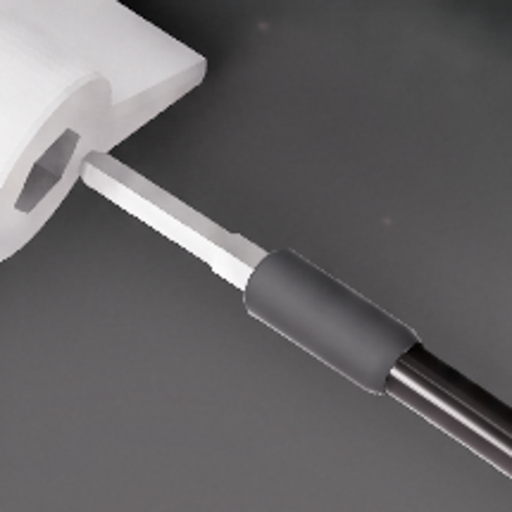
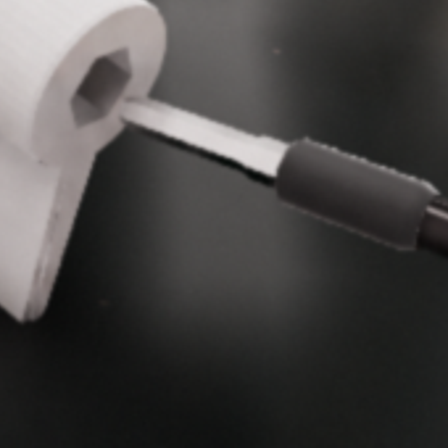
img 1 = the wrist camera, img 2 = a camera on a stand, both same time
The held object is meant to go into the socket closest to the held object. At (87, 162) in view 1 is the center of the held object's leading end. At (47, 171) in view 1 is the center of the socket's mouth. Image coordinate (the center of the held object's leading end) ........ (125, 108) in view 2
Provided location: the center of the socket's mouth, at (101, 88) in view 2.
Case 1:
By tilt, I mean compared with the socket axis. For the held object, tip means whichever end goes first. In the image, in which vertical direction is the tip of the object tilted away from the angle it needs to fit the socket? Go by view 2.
Down

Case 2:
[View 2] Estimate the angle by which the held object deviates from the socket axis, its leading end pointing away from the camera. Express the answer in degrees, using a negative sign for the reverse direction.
4.3

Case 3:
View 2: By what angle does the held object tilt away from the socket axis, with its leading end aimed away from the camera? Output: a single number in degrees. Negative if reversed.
4.3
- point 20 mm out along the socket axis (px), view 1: (240, 290)
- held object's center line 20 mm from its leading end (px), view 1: (261, 279)
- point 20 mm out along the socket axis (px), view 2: (244, 191)
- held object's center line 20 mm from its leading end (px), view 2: (285, 169)
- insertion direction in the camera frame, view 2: [-0.77, -0.55, 0.31]
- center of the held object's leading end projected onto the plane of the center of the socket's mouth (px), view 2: (109, 97)
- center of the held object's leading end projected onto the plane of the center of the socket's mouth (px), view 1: (65, 148)

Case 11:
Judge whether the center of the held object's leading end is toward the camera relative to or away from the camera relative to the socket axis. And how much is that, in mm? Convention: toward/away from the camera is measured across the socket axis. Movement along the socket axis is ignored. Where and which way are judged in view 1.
away, 0.8 mm

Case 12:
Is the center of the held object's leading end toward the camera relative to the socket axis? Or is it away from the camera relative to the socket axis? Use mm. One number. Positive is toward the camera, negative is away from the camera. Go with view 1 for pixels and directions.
-0.8
